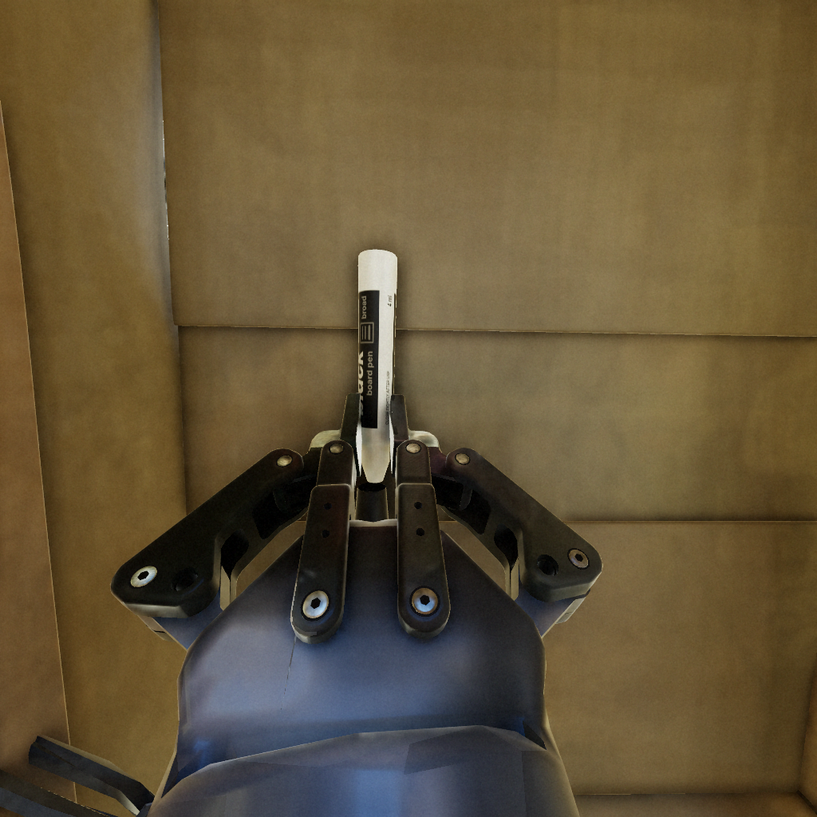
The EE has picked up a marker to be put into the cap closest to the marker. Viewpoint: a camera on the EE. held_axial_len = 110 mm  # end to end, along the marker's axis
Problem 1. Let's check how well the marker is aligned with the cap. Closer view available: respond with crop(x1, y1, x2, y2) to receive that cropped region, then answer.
crop(290, 400, 440, 550)
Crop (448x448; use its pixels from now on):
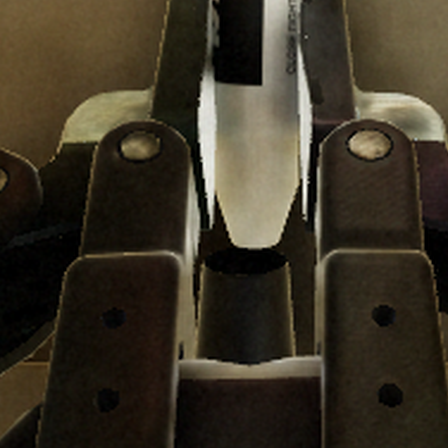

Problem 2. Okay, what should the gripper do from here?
Shift the marker 1.7 mm left and 2.4 mm to the far side. Then slide it straight in.
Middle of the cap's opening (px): [245, 262]
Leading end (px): [255, 240]
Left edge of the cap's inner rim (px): [203, 263]
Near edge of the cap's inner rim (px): [245, 277]
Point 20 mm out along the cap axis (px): [246, 150]
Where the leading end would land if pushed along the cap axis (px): [255, 266]
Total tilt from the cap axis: 1°
